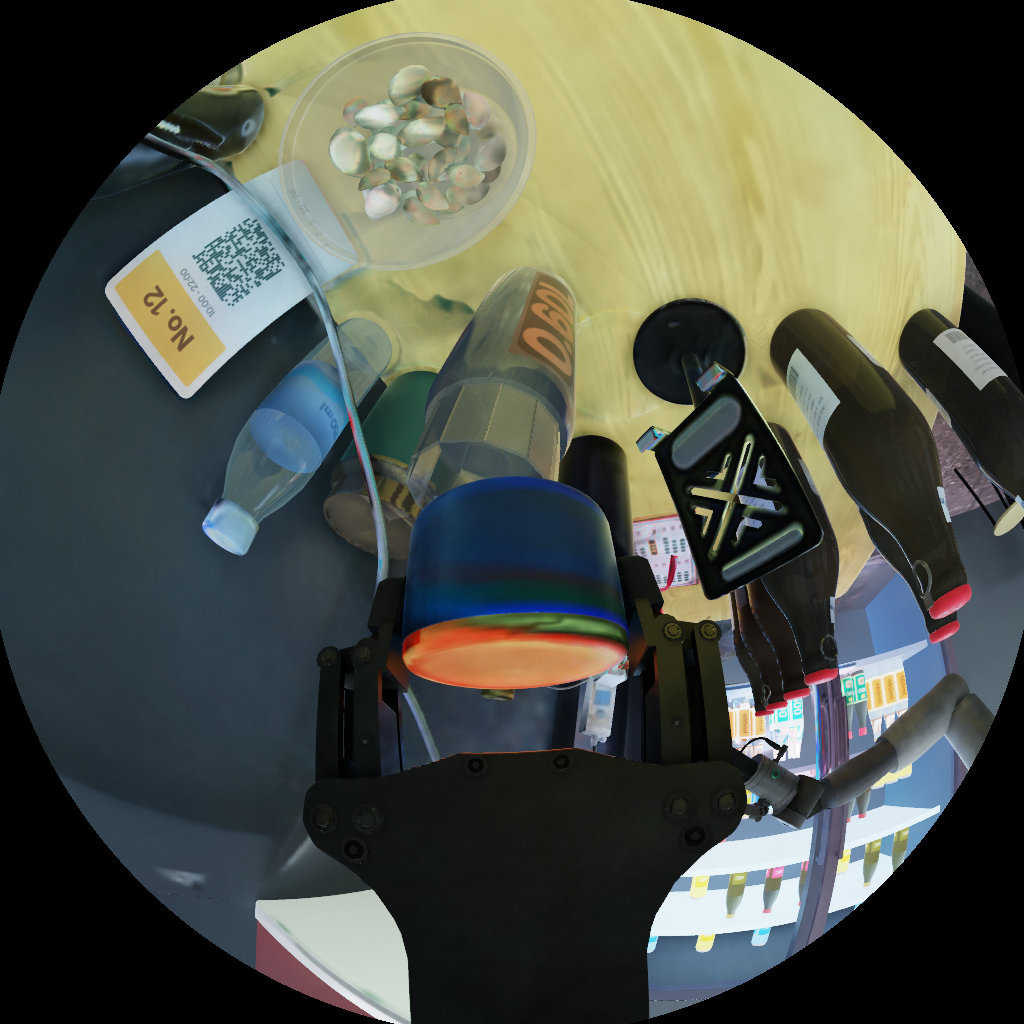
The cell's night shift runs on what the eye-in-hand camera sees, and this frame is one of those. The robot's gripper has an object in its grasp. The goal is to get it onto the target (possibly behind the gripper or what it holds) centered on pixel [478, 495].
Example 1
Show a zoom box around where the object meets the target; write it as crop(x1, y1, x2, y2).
crop(370, 370, 730, 730)
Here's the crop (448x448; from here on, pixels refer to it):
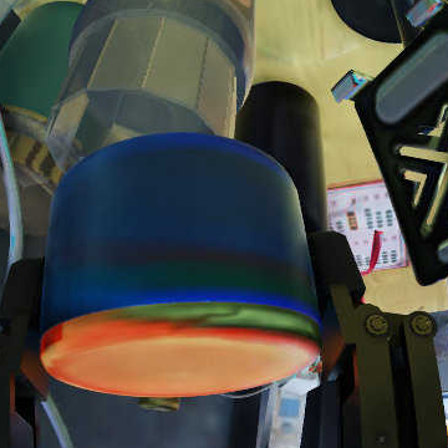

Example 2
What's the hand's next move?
Swing the object's rear end 10.4 deg left and 3.3 deg away from the camera, pivoting on its leading end. Move the object 14 mm left and 6 mm away from the camera. Then slide it straight on.

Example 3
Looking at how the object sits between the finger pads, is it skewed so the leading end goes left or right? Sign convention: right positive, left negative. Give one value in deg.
0.2

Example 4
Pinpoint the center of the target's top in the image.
[135, 156]

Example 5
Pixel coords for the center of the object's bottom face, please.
[174, 216]

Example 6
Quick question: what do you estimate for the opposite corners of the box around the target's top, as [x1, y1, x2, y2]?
[44, 85, 230, 209]

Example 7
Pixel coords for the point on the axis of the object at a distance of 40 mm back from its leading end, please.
[182, 371]

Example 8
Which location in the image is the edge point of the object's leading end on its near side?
[199, 131]

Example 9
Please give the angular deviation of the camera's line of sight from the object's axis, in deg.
57.0 deg

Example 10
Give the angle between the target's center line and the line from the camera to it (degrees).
52.5 deg

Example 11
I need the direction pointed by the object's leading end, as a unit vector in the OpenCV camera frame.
[-0.04, -0.79, 0.62]

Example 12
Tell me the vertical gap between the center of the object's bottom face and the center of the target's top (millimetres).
21 mm

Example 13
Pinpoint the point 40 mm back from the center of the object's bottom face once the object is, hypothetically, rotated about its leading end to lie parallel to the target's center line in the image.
[147, 370]
